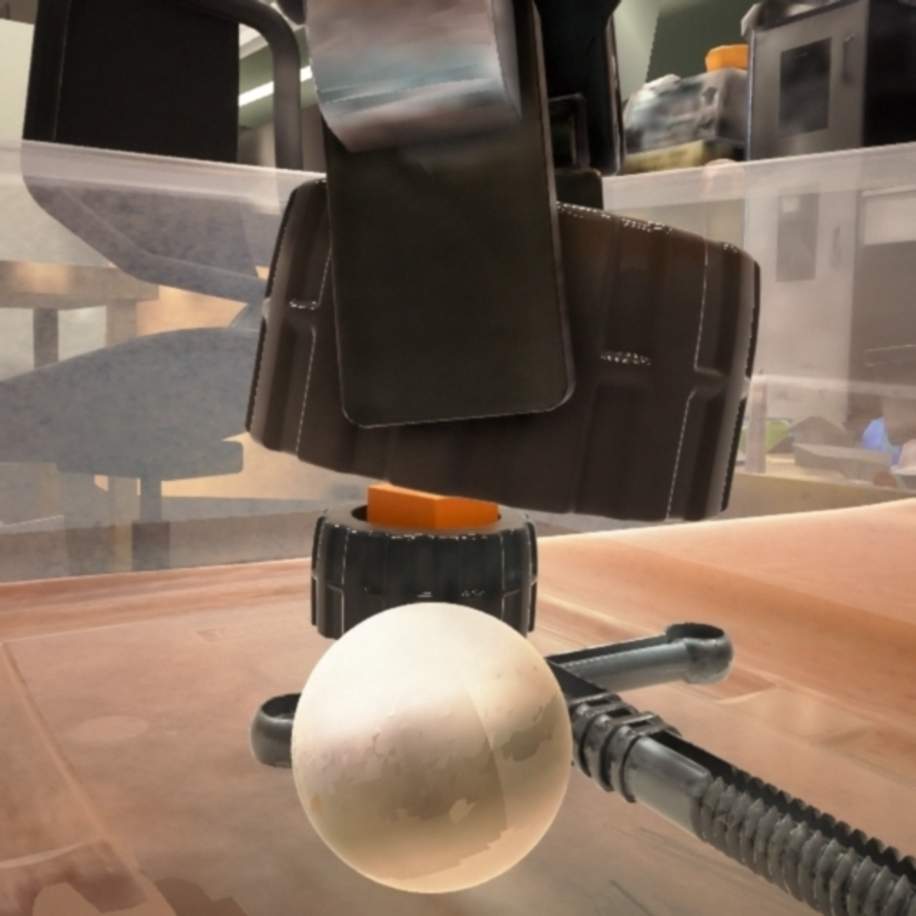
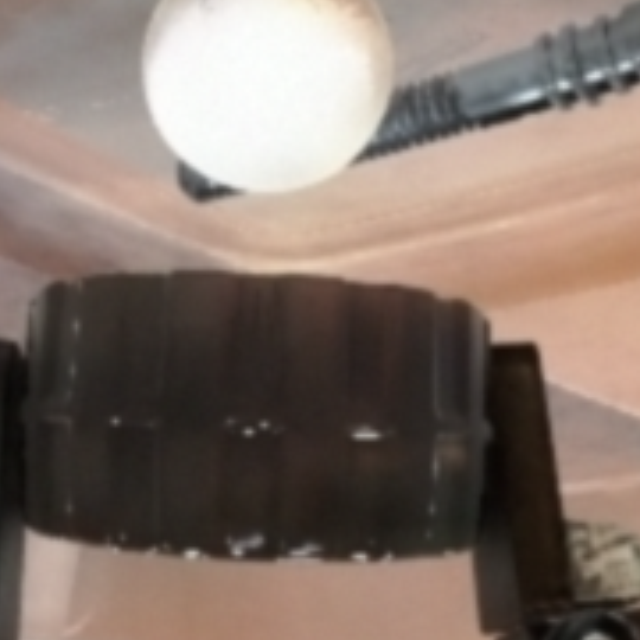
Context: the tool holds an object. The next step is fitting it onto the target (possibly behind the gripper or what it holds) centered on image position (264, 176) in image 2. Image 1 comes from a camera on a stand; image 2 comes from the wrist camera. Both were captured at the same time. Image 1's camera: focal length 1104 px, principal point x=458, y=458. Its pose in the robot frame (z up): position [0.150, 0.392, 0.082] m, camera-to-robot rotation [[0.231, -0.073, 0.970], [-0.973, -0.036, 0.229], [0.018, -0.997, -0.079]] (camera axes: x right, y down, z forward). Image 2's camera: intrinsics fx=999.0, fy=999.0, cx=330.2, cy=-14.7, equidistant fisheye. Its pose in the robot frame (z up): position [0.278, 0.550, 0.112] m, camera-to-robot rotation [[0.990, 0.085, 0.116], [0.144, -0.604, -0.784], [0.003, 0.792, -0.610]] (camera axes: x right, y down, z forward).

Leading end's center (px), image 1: x=484, y=470
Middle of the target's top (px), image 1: x=434, y=607
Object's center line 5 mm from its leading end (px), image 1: x=490, y=432
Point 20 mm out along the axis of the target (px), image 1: x=437, y=454
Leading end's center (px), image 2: x=259, y=316
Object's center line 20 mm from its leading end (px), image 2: x=254, y=463
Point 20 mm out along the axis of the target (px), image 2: x=259, y=315
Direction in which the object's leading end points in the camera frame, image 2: [0.02, -0.87, 0.49]
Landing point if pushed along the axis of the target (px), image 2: x=263, y=196
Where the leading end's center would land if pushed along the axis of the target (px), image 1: x=481, y=610
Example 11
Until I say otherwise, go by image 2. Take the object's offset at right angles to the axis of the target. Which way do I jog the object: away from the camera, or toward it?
toward
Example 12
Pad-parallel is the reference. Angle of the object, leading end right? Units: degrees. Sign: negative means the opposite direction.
2
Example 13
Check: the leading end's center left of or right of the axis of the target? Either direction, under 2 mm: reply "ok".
ok
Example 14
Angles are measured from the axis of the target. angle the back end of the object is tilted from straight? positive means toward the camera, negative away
-9°
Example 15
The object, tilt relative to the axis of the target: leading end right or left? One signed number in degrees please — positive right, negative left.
1
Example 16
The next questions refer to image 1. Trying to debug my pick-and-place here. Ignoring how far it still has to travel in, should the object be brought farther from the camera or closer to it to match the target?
Farther
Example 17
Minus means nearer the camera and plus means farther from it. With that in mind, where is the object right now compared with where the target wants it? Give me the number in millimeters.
-1 mm
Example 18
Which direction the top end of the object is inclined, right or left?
It is inclined to the right.
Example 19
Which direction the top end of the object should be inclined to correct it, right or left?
It should be inclined to the left.
